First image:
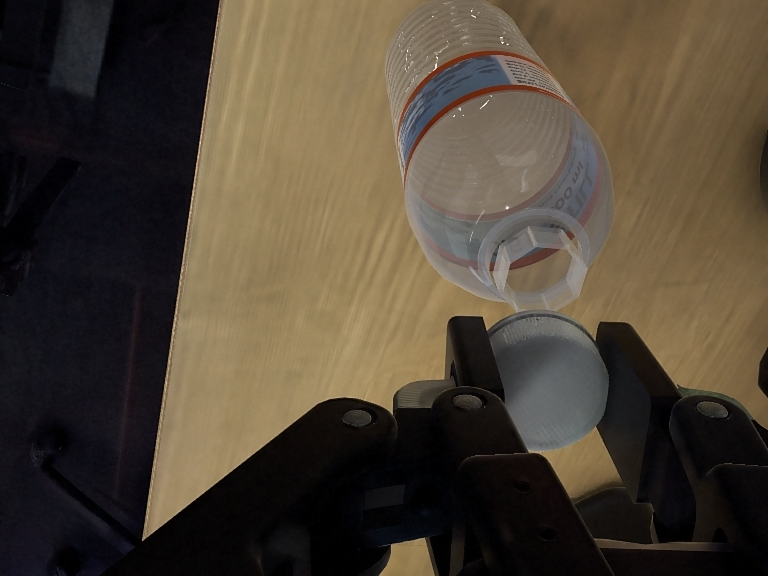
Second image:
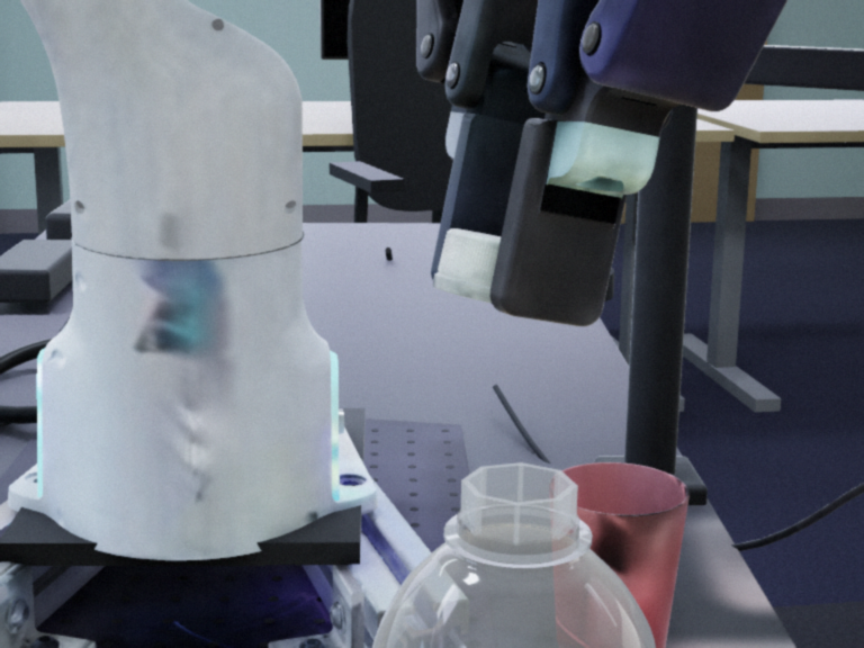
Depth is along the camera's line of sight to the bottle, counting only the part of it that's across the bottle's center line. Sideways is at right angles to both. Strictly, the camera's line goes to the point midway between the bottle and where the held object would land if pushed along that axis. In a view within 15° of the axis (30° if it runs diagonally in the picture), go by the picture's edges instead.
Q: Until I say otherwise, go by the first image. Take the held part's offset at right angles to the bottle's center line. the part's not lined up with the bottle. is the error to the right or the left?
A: to the left
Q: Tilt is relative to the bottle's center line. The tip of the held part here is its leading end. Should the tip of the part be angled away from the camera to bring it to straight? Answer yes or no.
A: no
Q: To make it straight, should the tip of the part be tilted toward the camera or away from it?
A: The tip should be tilted 14° toward the camera.
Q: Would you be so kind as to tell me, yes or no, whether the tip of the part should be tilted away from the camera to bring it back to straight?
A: No
